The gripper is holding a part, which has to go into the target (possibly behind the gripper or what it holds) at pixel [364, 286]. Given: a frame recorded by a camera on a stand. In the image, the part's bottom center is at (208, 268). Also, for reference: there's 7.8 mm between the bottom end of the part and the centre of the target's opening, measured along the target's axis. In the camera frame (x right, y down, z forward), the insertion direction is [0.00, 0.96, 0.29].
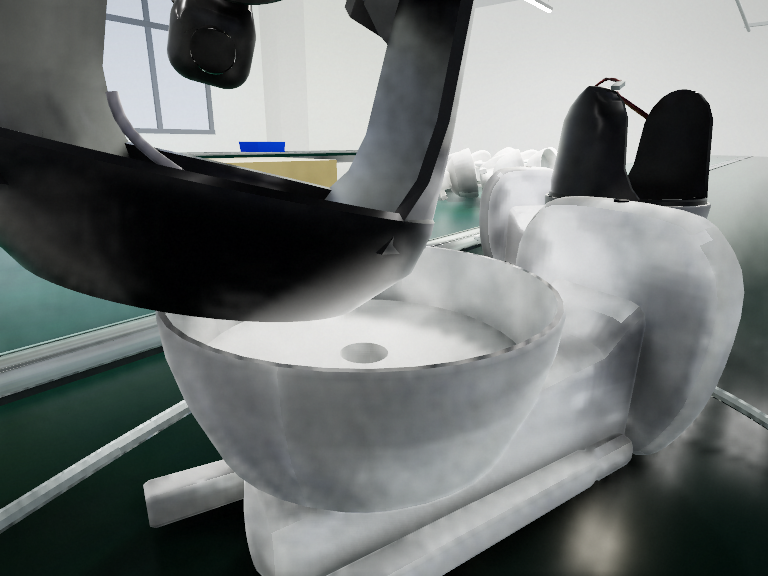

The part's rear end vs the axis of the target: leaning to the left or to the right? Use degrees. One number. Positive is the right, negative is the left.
13
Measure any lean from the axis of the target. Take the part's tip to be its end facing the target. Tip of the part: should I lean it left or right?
Right.
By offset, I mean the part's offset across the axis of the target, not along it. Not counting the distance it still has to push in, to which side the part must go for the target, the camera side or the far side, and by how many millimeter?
To the far side, 7 mm.
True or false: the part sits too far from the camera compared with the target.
False
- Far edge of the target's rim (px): (343, 248)
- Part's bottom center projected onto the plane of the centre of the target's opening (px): (212, 303)
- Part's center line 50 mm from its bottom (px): (249, 9)
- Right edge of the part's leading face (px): (364, 295)
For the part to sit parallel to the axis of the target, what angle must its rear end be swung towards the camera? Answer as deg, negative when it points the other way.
3
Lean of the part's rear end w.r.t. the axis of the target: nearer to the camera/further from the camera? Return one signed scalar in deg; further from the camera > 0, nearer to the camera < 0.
3
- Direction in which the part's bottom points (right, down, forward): [-0.22, 0.95, 0.20]
